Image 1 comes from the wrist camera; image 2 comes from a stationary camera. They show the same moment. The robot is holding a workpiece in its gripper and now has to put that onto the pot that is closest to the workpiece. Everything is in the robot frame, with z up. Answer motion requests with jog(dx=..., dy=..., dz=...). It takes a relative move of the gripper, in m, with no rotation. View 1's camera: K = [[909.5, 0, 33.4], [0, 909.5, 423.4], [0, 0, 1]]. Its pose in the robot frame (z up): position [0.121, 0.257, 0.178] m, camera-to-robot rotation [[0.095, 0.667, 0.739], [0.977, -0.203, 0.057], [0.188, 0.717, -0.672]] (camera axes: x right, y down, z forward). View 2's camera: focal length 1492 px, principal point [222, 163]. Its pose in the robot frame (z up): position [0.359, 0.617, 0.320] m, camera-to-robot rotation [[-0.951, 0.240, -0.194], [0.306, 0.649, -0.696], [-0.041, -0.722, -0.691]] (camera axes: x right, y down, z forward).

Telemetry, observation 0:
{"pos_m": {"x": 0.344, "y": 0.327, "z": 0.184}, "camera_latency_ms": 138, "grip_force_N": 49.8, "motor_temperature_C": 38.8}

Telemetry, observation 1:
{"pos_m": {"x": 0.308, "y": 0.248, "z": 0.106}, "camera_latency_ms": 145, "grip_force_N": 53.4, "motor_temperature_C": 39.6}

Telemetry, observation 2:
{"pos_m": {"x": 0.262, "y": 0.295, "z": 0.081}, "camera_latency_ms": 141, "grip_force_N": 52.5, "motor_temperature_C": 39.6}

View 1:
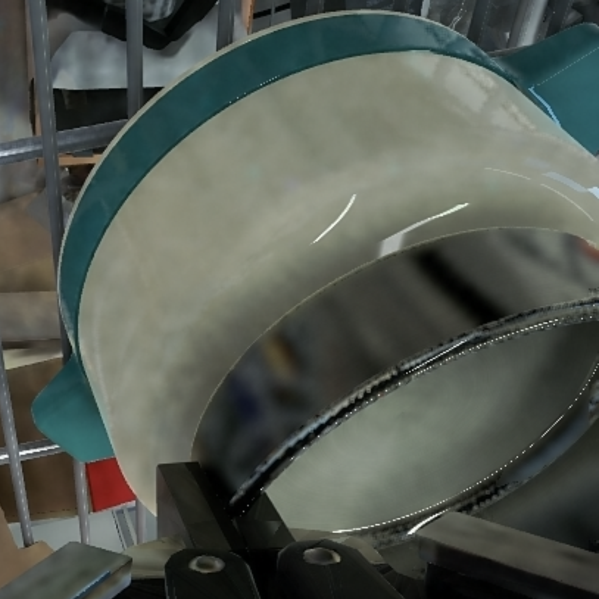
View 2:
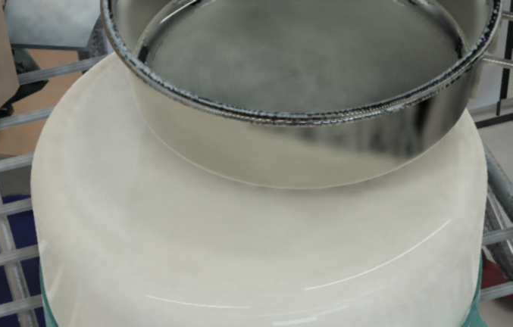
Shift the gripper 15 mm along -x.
jog(dx=-0.015, dy=0.000, dz=0.000)
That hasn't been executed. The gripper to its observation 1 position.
jog(dx=0.046, dy=-0.047, dz=0.025)
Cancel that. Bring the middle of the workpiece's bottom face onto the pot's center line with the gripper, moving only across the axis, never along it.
jog(dx=0.016, dy=0.007, dz=0.000)
